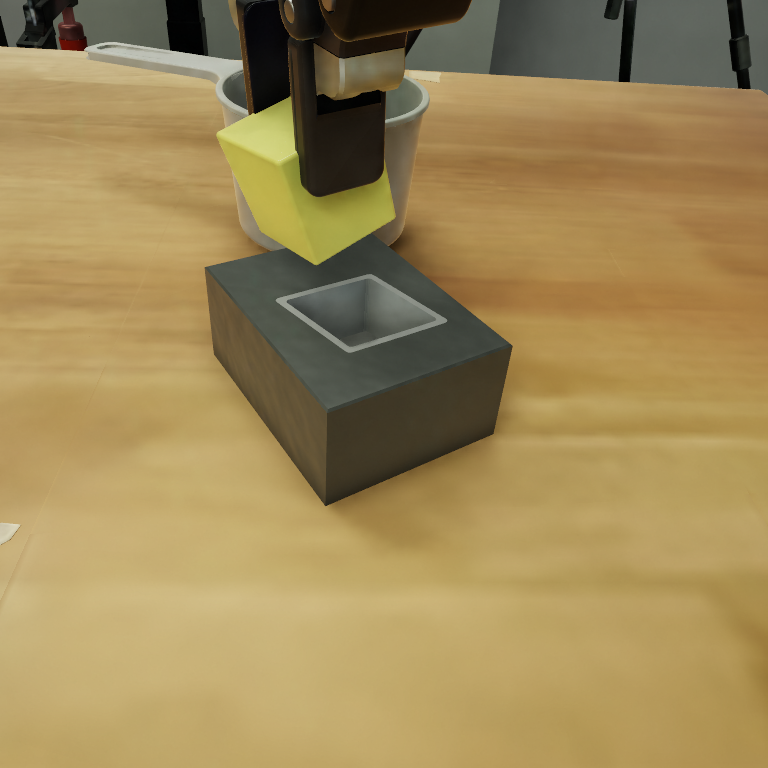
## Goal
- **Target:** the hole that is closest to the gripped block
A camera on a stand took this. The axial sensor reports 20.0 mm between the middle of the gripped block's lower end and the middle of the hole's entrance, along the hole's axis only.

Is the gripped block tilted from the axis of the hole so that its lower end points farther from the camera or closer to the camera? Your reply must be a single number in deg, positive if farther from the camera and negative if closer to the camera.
11
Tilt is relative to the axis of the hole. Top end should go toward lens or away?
away
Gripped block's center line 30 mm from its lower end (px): (296, 134)
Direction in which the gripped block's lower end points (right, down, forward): [0.21, 0.62, 0.76]
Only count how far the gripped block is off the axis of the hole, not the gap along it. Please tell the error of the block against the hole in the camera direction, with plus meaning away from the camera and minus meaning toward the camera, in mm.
+13.7 mm
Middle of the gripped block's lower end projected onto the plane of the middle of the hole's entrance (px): (326, 284)
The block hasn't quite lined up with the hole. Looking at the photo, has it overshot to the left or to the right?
It has overshot to the left.
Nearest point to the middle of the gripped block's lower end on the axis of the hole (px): (364, 249)
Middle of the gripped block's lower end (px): (327, 225)
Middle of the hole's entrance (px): (360, 310)
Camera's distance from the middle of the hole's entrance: 21.2 cm
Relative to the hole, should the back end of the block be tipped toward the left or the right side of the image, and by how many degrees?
Toward the right side, 16 degrees
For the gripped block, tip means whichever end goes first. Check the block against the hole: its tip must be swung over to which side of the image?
Left
